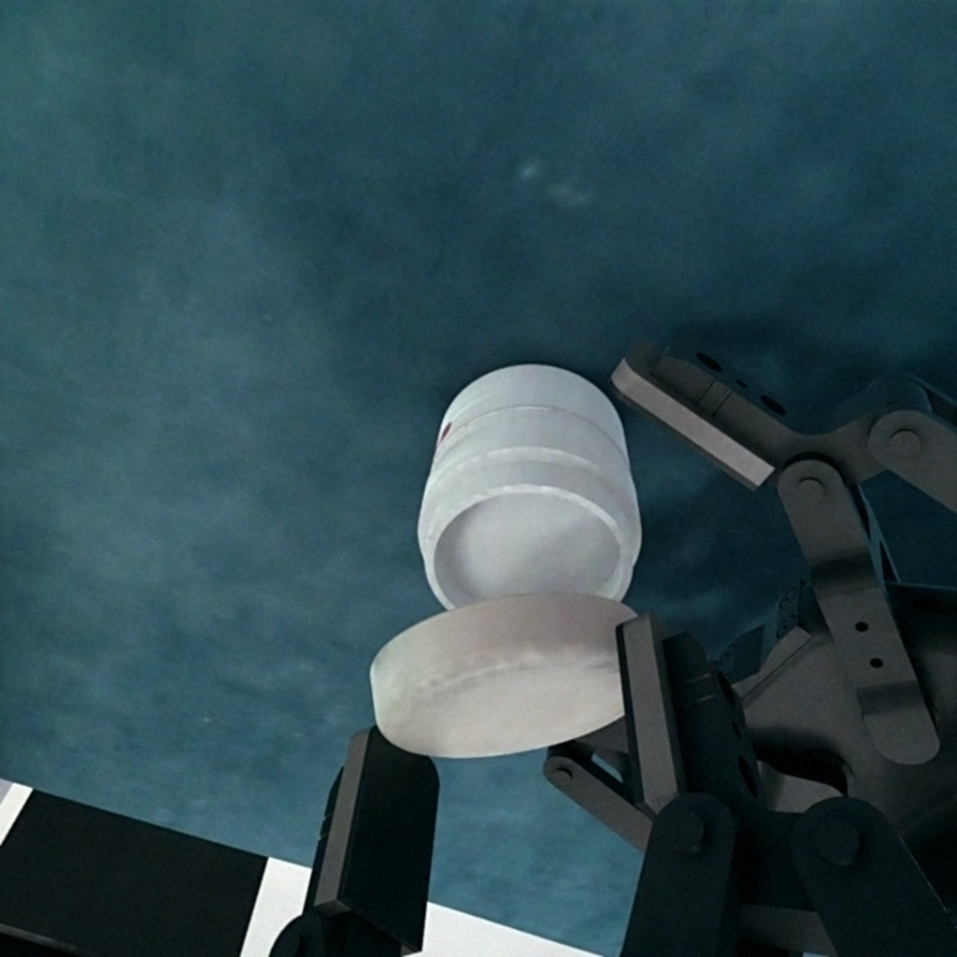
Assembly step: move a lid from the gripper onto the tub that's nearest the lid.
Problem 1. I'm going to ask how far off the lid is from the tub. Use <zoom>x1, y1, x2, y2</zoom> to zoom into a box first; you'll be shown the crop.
<zoom>290, 350, 770, 830</zoom>
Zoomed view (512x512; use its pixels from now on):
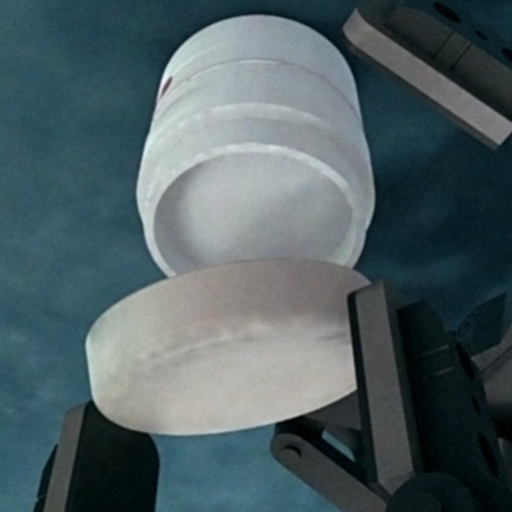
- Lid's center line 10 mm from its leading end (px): (241, 377)
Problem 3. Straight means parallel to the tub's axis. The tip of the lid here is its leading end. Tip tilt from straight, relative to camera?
20° toward the camera.
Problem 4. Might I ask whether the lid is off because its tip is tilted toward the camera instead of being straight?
Yes
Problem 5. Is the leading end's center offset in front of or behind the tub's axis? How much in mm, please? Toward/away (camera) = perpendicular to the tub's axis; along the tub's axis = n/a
Behind, 9 mm
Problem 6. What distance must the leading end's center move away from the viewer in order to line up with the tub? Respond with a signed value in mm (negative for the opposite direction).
-9
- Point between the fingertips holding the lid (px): (244, 387)
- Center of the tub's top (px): (253, 232)
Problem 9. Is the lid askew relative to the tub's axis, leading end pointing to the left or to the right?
Left
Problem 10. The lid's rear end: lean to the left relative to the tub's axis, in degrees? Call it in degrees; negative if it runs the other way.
-13
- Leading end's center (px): (231, 326)
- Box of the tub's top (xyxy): [144, 144, 363, 309]
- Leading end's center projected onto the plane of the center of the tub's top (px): (235, 266)
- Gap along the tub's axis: 16 mm
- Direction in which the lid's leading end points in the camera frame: [-0.16, -0.81, 0.57]
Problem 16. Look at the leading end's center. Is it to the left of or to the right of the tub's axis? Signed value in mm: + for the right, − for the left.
-4
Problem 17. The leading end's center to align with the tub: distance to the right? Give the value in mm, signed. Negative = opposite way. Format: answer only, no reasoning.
4
